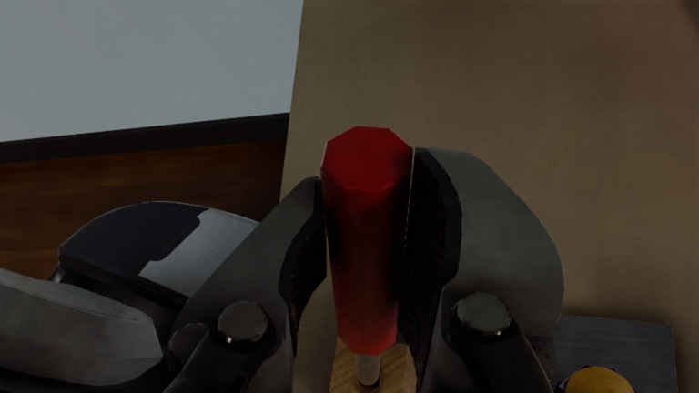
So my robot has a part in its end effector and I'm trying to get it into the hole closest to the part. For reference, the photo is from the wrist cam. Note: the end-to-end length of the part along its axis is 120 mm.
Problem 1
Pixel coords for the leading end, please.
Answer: x=367, y=374
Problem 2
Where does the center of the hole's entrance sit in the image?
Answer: x=366, y=377
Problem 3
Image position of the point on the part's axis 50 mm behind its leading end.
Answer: x=367, y=314
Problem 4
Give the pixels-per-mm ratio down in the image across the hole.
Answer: 2.6
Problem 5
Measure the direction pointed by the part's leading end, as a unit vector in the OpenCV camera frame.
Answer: [0.03, 0.63, 0.78]
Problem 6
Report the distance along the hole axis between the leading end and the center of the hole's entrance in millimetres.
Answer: Hard to tell when looking along the axis: roughly 7 to 30 mm. A side view would settle it.
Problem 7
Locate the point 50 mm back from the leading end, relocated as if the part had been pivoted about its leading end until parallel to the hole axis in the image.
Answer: x=329, y=357
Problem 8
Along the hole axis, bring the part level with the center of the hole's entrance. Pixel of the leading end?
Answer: x=375, y=377
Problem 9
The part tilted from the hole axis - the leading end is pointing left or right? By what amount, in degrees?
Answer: Left, 13°
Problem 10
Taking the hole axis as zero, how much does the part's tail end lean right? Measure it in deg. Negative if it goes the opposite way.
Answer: 13
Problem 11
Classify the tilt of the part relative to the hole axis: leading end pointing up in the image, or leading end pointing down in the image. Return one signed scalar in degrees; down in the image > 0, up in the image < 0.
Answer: 14
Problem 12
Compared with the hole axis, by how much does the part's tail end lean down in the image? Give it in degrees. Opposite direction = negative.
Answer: -14
